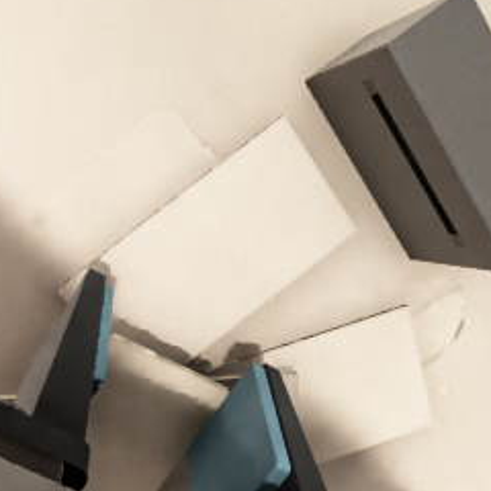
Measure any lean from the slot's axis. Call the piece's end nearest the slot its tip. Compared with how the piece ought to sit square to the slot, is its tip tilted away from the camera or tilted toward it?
Toward it
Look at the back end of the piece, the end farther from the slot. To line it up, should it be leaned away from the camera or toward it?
Toward it
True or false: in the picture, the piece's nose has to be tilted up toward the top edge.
False
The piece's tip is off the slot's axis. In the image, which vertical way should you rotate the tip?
Down
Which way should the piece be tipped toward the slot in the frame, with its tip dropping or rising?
dropping
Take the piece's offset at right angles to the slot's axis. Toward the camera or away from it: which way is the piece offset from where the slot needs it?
Away
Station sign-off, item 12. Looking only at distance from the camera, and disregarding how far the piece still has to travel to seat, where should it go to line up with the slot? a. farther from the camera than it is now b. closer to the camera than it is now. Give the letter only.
b
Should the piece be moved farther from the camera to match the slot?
No
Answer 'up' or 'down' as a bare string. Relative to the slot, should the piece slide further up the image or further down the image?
up
